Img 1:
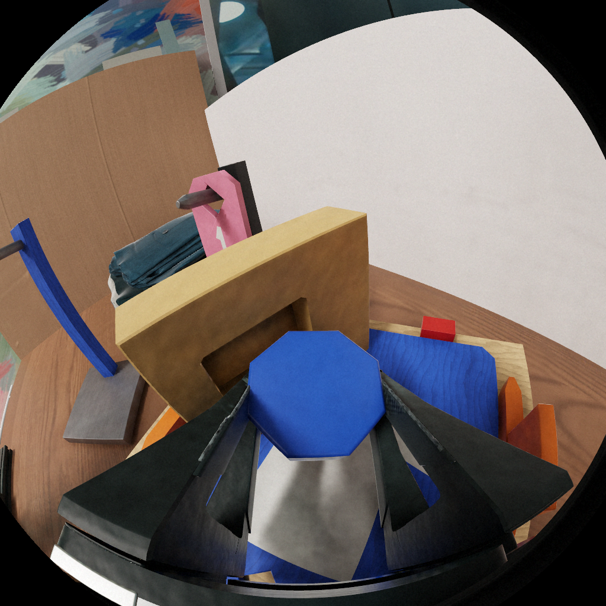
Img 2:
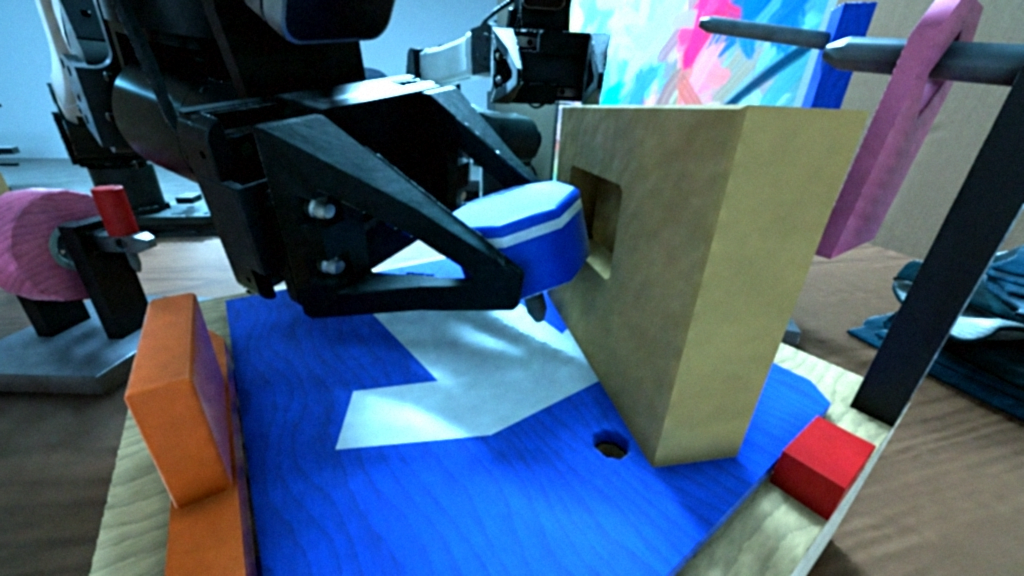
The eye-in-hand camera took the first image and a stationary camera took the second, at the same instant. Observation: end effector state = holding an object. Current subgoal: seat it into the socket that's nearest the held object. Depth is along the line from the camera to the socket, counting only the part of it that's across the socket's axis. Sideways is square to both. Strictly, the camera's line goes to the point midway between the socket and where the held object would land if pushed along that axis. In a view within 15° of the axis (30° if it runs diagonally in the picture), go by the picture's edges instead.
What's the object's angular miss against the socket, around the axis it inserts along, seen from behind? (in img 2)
2 degrees counterclockwise
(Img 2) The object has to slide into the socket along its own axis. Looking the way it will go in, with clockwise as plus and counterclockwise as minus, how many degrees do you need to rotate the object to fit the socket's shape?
+2°
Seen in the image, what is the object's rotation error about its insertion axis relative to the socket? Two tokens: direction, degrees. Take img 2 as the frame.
anticlockwise 2
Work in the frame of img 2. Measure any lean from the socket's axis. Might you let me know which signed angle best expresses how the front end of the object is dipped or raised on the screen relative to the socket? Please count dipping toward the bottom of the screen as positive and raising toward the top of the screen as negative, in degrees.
-18°
